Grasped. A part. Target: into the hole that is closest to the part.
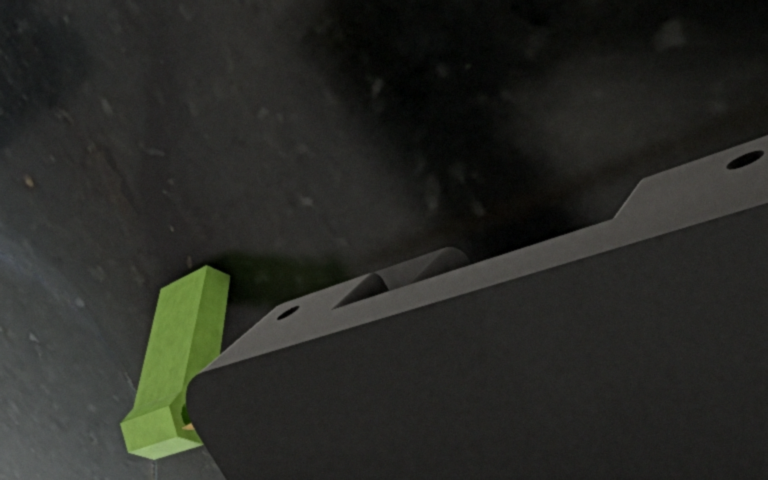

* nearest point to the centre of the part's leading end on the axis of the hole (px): (196, 413)
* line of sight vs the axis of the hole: 36°
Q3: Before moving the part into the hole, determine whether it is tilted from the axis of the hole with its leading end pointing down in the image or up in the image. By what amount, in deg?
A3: Unclear from this view: somewhere between 25° up and 4° down. A closer look or another angle would help.
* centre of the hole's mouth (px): (194, 414)
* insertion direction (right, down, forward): [-0.70, 0.32, 0.64]
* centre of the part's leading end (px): (182, 428)
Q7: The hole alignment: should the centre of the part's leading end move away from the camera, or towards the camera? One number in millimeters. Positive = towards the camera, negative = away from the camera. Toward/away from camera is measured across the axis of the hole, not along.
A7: -6
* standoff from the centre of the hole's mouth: 1 mm
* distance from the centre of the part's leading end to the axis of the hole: 7 mm
